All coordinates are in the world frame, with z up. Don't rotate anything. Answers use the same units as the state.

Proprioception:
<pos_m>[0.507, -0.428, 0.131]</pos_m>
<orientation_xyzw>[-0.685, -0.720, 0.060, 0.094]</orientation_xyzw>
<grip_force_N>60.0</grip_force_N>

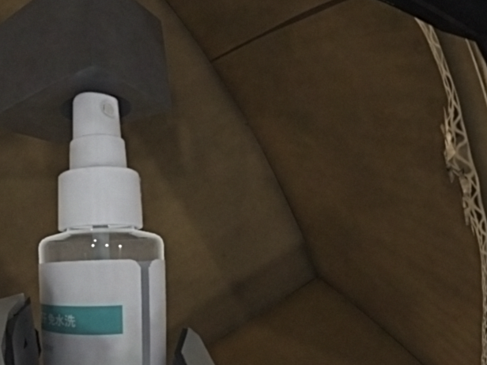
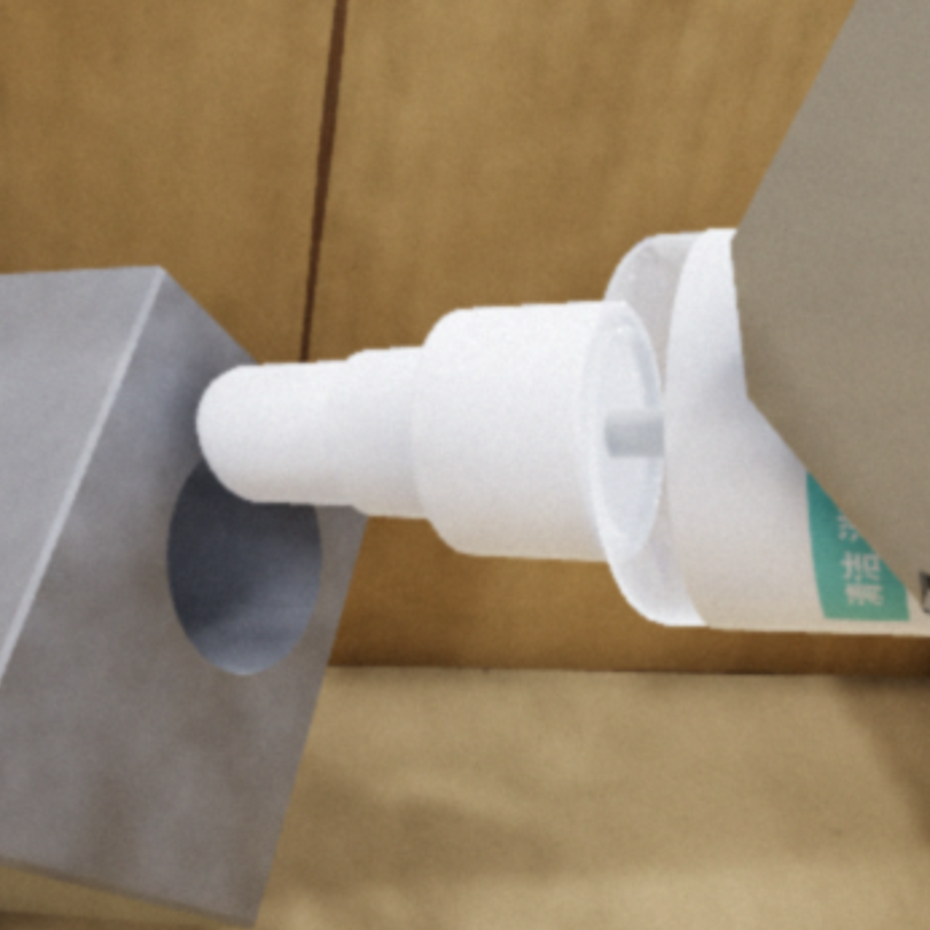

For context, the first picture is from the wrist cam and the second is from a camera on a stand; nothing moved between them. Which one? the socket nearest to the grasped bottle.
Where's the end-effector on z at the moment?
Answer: 0.131 m
